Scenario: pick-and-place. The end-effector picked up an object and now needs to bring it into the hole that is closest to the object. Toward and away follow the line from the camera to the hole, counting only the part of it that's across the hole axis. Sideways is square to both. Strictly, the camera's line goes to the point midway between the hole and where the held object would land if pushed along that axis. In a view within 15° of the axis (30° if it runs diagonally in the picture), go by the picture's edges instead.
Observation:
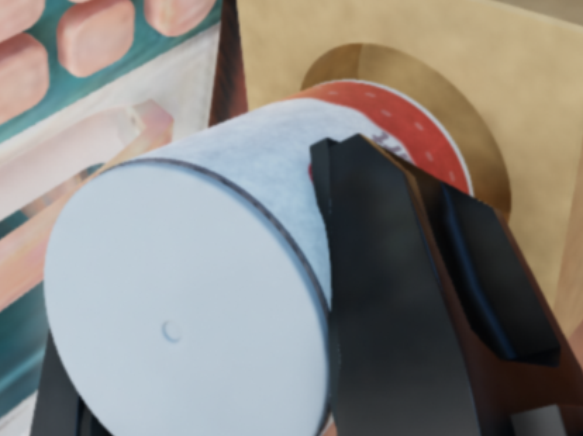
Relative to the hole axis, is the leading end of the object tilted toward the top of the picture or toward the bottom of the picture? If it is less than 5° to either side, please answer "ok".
ok
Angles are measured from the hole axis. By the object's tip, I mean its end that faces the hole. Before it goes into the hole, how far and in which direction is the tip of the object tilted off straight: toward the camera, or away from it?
23° away from the camera
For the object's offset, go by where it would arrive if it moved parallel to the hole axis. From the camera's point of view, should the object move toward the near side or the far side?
Toward the near side.
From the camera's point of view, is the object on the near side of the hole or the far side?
The far side.
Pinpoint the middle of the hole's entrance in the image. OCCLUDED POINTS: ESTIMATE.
x=395, y=160
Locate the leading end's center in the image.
x=360, y=194
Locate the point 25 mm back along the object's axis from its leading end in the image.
x=297, y=239
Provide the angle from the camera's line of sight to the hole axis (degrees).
50
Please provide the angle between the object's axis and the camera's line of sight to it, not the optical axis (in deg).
30
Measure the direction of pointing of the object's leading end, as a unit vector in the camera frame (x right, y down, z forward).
[0.50, -0.23, 0.83]
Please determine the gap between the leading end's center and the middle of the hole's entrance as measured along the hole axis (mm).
11
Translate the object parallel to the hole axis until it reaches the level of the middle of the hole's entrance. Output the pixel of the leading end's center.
x=395, y=164
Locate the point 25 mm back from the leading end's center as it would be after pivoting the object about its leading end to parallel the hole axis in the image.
x=270, y=269
